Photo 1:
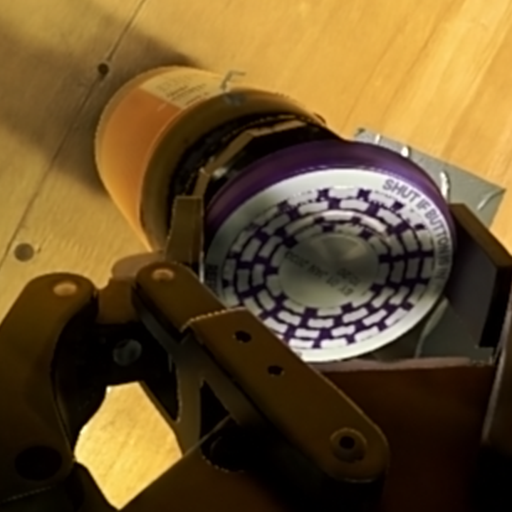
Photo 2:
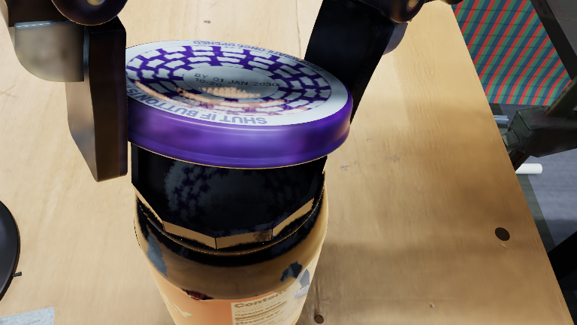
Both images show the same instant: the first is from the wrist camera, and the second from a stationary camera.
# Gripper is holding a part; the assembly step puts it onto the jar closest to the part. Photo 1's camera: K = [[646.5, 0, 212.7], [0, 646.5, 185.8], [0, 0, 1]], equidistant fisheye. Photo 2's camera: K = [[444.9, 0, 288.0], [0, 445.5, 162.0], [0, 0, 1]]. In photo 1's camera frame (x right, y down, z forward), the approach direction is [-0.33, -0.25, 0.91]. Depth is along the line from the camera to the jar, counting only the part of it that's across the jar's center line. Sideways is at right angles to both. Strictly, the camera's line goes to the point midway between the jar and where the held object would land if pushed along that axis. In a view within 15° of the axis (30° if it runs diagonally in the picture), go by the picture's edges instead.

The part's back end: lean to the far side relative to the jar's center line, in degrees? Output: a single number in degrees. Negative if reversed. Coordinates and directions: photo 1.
-4
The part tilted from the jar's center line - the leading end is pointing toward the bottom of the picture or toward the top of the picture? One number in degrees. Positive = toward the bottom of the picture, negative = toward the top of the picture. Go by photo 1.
-26
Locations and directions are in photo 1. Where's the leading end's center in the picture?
[324, 253]
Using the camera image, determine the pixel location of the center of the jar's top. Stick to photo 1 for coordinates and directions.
[292, 231]
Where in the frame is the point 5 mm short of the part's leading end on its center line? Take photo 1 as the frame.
[327, 265]
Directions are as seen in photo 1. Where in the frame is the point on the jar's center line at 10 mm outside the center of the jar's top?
[308, 242]
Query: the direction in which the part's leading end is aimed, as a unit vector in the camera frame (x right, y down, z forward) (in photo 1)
[-0.01, -0.55, 0.83]
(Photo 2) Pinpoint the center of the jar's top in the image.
[230, 148]
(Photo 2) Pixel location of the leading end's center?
[229, 106]
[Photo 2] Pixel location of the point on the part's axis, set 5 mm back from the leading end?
[230, 89]
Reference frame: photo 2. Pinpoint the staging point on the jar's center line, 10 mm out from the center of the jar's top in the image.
[229, 127]
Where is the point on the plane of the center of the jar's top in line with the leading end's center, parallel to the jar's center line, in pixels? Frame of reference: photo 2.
[231, 148]
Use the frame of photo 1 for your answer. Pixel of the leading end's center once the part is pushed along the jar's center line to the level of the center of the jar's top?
[291, 230]
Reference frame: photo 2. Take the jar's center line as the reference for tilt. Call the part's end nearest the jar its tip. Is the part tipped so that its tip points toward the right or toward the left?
Its tip points toward the left.
